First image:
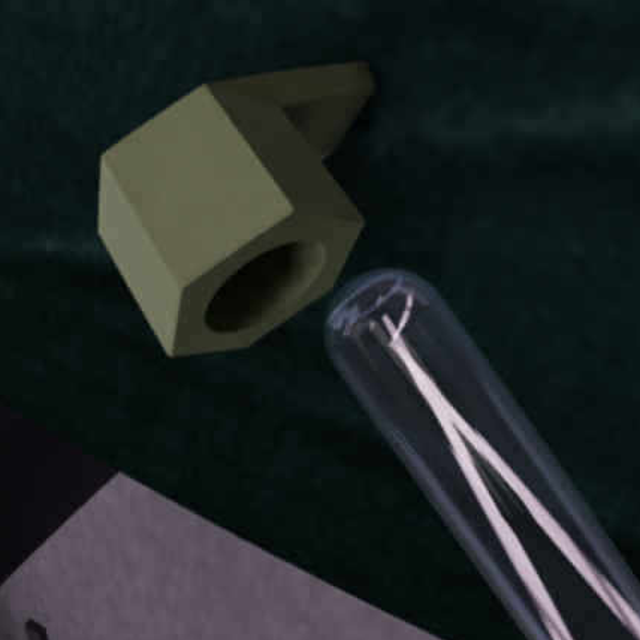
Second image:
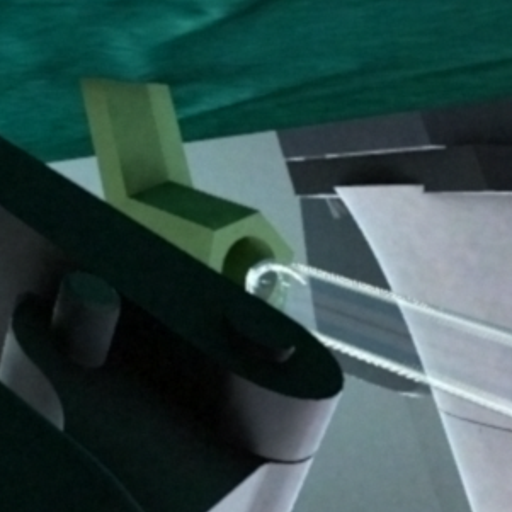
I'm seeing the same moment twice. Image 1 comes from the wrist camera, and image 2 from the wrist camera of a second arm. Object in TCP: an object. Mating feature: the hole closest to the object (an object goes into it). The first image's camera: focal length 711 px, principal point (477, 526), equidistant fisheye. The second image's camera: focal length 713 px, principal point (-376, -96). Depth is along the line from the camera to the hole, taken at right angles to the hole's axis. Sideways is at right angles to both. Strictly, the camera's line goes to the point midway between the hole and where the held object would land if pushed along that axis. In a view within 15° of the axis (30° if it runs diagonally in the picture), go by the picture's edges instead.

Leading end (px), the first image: (352, 282)
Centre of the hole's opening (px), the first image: (266, 288)
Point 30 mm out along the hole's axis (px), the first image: (364, 434)
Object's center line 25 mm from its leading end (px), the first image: (447, 415)
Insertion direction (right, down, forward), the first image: [-0.57, -0.82, -0.01]
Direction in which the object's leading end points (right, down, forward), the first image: [-0.57, -0.81, -0.08]
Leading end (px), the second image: (253, 282)
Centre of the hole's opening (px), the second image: (249, 272)
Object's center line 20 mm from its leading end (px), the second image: (334, 310)
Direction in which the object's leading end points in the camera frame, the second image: [-0.27, 0.11, 0.96]
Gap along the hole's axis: 10.8 mm
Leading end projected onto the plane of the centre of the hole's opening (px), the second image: (216, 266)
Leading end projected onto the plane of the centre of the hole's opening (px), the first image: (316, 231)

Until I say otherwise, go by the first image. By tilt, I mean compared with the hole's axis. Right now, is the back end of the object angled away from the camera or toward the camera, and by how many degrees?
Away from the camera, 5 degrees

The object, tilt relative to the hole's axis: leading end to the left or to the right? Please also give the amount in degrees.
Left, 1°

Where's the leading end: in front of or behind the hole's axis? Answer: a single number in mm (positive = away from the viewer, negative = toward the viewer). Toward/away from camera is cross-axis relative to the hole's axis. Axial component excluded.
-7.0
